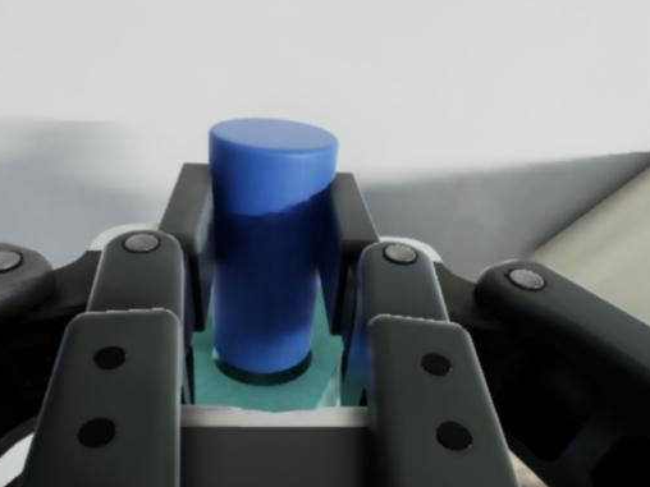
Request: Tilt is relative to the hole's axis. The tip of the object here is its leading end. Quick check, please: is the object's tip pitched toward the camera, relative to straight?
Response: No
